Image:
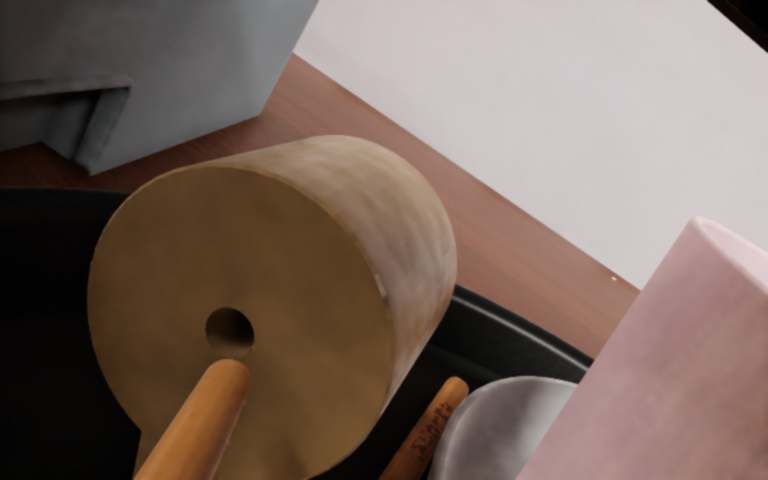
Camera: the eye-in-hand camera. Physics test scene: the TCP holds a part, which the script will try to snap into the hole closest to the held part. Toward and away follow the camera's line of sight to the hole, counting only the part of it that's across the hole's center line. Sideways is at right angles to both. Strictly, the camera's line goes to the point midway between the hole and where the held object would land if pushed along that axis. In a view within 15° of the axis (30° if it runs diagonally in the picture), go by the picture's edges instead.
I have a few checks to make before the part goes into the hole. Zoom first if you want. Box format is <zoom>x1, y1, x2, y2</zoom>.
<zoom>40, 130, 390, 480</zoom>
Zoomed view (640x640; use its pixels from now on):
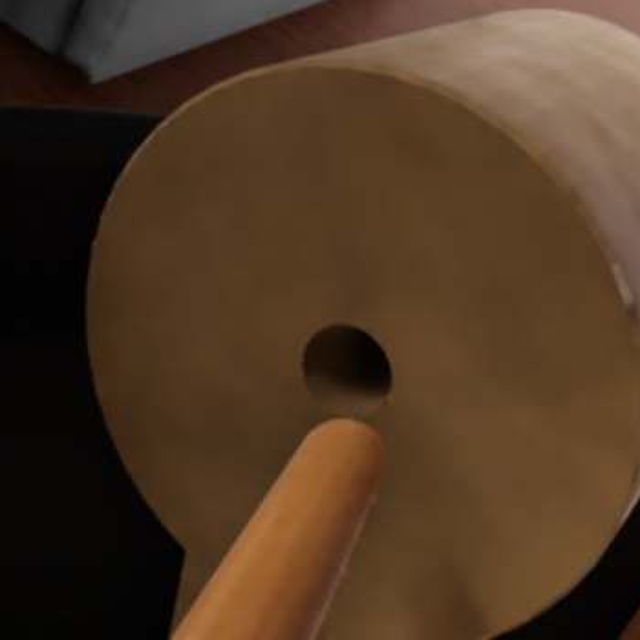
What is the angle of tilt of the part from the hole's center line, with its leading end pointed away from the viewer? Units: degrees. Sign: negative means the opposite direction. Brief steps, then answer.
Leading end at (347, 452)
10 mm back along its center line: (308, 523)
If it were straight, that would be at (264, 520)
The difference has a component of 29.3 px toward the viewer
At about 13.99 px/mm, that's 29.3 / 13.99 = 2.1 mm
Its rear end leans asin(2.1 / 10) = 12° that way, so its leading end points away from the viewer
Answer: +12
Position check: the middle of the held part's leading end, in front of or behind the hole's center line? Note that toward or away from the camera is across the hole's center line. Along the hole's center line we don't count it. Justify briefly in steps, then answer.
Leading end at (347, 452), hole at (346, 371)
Gap along the axis ≈ 11.1 mm
Pushed straight in, it lands at (420, 391)
Its miss has a component of 46.2 px toward the viewer
Scale that way ≈ 11.6 px/mm
Offset = 46.2 / 11.6 = 4.0 mm
Answer: in front
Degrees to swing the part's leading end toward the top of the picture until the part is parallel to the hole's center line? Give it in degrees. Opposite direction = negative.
-10
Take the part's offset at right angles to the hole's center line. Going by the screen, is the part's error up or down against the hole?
The error is down on the screen.
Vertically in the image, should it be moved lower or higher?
Higher
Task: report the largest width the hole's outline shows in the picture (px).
99 px
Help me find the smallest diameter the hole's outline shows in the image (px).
84 px
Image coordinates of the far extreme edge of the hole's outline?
(313, 397)
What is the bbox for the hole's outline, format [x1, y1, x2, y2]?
[302, 324, 392, 418]
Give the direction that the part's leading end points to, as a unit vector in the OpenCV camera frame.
[0.01, -0.22, 0.97]
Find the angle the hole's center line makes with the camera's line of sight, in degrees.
35 deg
